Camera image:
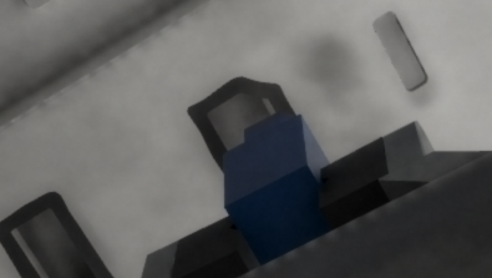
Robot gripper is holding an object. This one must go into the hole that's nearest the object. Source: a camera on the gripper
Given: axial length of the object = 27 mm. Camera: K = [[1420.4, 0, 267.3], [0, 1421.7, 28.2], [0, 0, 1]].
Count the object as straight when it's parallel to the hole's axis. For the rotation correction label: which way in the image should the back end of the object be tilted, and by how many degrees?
Right, 13°
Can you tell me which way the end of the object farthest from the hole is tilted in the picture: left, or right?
Left
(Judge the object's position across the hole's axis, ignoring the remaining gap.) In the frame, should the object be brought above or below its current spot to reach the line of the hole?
Below
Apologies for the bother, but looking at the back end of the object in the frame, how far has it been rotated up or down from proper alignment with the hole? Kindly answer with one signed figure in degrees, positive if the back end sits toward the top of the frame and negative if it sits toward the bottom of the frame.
-6°
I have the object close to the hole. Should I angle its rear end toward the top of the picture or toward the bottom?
Top
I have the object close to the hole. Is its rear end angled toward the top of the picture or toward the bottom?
Bottom
